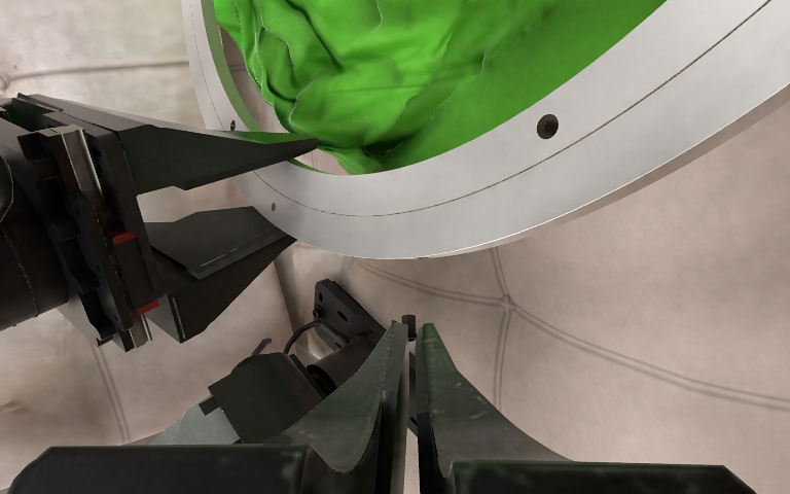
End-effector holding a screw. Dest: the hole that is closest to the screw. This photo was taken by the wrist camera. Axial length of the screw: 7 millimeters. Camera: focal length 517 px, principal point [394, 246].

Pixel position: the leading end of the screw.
[408, 316]
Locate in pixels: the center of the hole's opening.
[422, 257]
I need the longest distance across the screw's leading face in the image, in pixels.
14
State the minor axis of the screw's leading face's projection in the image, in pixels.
5
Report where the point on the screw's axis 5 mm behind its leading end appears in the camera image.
[409, 333]
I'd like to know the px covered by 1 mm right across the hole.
3.3
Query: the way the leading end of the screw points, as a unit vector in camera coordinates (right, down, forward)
[-0.03, -0.89, 0.46]
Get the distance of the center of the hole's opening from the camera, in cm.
15.6 cm
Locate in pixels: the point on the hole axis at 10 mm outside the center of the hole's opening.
[423, 291]
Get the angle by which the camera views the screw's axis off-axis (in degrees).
70
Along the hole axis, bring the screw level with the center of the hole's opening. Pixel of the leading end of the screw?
[406, 258]
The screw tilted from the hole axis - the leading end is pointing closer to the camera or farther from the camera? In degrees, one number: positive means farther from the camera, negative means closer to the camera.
23
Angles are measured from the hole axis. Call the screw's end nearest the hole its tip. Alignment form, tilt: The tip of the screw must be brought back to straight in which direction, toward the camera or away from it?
The tip must be brought back 23° toward the camera.
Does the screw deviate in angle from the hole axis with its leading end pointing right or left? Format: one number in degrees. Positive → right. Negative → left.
-1
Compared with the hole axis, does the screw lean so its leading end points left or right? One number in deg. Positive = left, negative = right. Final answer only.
1
